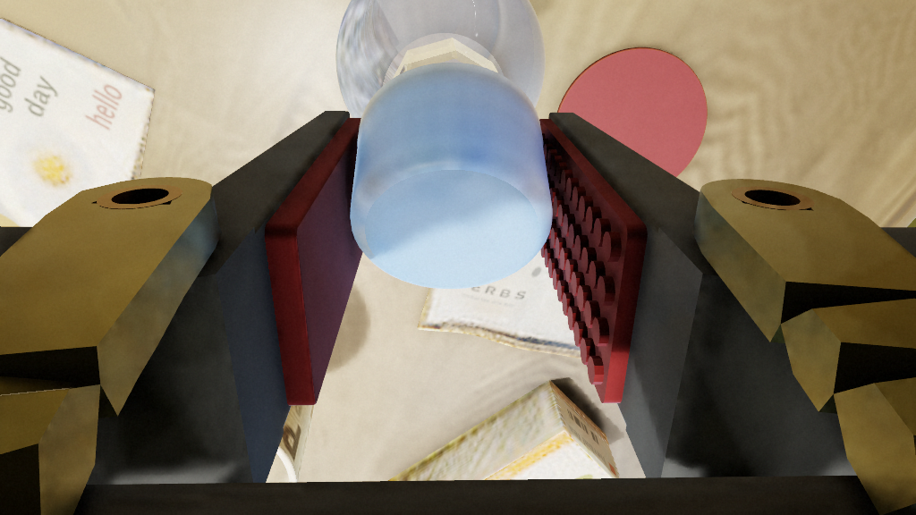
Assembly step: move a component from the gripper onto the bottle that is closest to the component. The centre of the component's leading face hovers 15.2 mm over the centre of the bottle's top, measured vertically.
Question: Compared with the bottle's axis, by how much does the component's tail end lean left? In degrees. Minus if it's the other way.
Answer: 1.1
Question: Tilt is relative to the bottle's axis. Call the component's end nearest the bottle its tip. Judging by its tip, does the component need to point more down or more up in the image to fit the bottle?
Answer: down
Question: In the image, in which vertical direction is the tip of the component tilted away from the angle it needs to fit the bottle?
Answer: Up
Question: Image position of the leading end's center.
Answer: (450,139)
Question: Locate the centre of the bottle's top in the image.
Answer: (446,119)
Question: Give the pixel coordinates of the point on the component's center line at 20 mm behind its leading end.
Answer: (451,222)
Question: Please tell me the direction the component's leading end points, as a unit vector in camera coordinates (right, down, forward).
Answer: [-0.02, -0.77, 0.64]
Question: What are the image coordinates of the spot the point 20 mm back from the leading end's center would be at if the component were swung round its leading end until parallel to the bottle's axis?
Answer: (454,179)
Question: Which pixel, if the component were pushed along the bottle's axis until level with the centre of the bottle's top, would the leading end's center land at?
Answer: (447,118)
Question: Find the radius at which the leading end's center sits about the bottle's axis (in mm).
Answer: 0.4 mm
